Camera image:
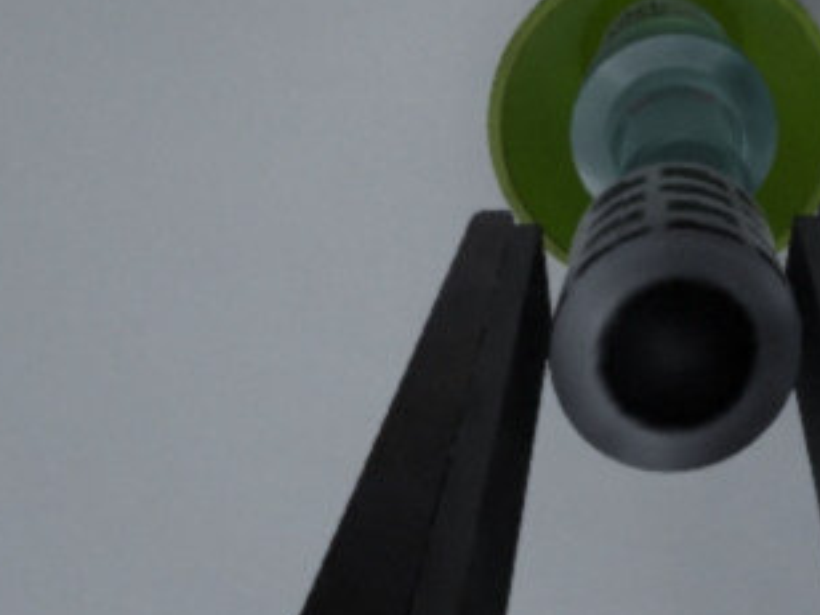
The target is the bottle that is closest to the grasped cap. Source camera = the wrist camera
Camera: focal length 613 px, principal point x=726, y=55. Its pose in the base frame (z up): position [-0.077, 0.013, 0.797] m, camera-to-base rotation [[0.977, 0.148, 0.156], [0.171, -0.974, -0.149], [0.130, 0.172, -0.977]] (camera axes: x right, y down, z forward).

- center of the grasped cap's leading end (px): x=673, y=261
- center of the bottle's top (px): x=685, y=197
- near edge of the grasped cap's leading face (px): x=661, y=162
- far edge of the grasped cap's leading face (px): x=685, y=357
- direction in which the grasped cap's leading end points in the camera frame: [-0.11, -0.06, 0.99]
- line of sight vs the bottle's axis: 23.1°
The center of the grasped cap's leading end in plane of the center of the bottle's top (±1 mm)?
no
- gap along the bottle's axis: 7.5 mm
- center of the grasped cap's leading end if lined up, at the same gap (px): x=688, y=219
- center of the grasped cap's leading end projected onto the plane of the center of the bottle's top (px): x=671, y=236
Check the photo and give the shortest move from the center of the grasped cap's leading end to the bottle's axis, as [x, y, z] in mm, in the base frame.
[1.1, 6.2, 0.0]
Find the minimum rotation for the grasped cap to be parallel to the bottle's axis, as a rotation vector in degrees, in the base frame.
[6, 2, 0]
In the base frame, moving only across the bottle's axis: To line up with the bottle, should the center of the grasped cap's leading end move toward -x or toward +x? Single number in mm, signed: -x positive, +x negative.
-1.1
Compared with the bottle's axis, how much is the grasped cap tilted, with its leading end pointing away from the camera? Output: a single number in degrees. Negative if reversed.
6.5
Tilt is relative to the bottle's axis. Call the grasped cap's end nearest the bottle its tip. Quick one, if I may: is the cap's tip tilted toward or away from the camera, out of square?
Away
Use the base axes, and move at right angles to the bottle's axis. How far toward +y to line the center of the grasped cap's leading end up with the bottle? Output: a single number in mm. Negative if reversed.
6.2
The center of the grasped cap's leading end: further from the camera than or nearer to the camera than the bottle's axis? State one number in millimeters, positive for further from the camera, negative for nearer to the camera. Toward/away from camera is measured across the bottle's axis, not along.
5.7
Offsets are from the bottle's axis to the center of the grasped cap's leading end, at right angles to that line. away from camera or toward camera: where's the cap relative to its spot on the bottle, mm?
away from camera, 5.7 mm
